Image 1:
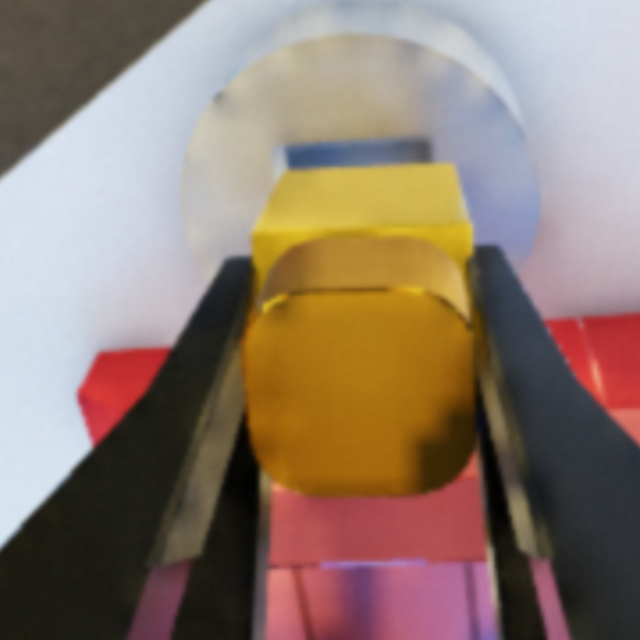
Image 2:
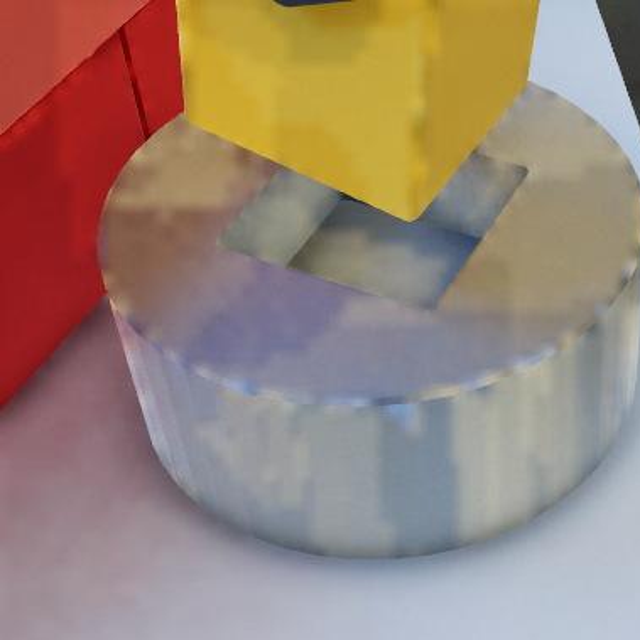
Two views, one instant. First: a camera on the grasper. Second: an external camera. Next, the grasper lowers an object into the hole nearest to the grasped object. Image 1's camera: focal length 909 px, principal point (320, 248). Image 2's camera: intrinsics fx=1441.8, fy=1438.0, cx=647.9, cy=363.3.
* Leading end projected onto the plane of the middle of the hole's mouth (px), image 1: (375, 203)
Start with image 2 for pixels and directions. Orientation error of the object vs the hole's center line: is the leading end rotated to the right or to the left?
Left
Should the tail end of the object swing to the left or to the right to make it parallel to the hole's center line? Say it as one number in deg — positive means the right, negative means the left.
-7
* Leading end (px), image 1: (371, 249)
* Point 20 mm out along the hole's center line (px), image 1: (351, 259)
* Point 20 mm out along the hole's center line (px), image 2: (364, 82)
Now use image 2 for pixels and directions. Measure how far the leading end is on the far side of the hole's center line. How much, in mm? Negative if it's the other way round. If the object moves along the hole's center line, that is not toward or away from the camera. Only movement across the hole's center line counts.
-4.4
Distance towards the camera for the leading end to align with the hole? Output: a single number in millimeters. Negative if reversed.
-4.4
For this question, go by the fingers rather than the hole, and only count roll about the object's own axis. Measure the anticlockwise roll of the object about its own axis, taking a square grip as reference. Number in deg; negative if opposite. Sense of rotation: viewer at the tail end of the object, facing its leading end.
-1
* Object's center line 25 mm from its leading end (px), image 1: (367, 299)
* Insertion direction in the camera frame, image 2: [-0.05, 0.69, 0.72]
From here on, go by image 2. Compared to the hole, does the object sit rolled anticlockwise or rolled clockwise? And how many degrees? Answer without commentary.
2° clockwise
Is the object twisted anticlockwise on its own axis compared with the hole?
No
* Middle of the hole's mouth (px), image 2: (377, 205)
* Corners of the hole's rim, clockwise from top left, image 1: (269, 146), (430, 133), (439, 277), (290, 285)
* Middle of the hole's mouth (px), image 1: (357, 213)
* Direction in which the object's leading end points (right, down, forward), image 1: [0.08, -0.31, 0.95]
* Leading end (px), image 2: (363, 100)
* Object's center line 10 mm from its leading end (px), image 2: (366, 36)
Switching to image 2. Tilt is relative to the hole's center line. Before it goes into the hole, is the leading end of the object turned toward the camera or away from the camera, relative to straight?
away
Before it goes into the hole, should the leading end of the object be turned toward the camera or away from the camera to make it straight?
toward
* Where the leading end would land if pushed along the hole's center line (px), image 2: (377, 226)
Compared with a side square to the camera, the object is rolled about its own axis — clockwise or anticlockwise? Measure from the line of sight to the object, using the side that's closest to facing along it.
Clockwise
